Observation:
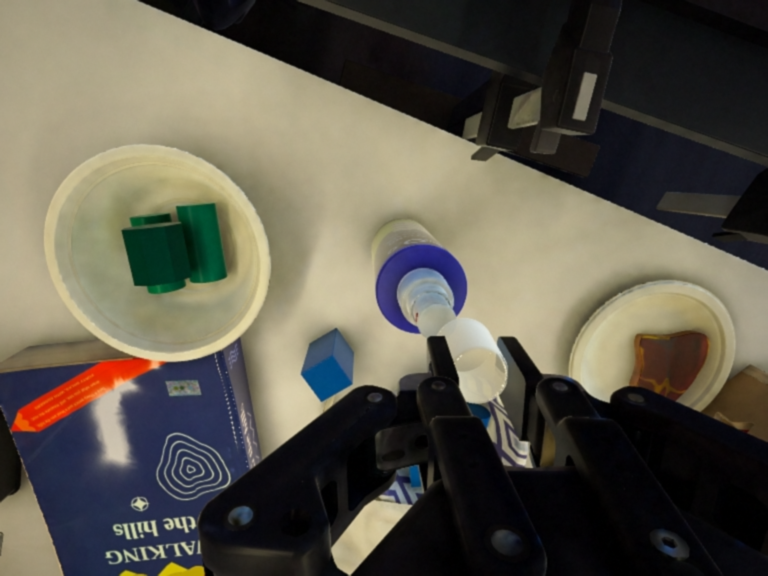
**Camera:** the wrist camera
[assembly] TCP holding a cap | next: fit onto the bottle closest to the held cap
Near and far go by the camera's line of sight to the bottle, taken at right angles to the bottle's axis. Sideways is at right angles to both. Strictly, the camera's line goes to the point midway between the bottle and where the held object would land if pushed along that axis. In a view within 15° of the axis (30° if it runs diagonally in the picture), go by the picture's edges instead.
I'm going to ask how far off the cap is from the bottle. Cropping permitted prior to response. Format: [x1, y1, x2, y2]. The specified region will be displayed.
[370, 260, 520, 410]
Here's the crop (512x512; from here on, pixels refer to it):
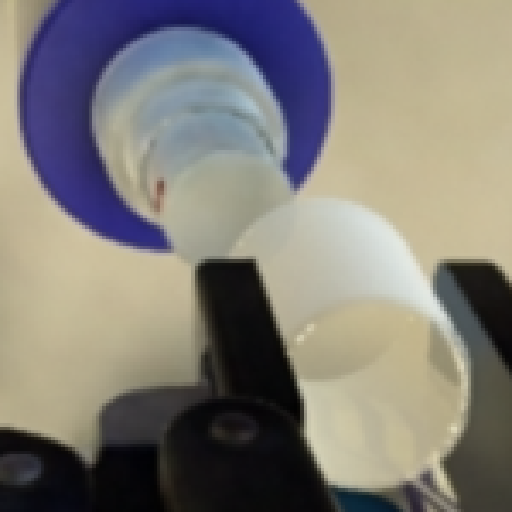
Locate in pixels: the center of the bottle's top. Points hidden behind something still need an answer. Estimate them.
(230, 214)
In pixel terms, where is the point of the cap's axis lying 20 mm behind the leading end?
(349, 354)
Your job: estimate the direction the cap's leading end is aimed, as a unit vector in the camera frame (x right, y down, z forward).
[0.01, -0.20, 0.98]
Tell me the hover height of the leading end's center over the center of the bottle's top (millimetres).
8.6
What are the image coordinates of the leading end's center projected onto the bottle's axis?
(241, 239)
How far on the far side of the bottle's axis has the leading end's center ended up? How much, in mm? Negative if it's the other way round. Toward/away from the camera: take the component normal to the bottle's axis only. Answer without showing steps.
11.1
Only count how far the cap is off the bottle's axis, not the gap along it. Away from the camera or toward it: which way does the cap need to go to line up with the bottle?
toward
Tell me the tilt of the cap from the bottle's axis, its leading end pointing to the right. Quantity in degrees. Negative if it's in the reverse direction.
1
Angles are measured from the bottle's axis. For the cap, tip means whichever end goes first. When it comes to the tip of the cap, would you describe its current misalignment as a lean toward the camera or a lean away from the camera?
Away
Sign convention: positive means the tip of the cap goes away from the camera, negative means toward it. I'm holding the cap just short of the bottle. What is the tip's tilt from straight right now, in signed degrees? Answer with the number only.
5
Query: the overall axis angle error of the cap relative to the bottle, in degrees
5
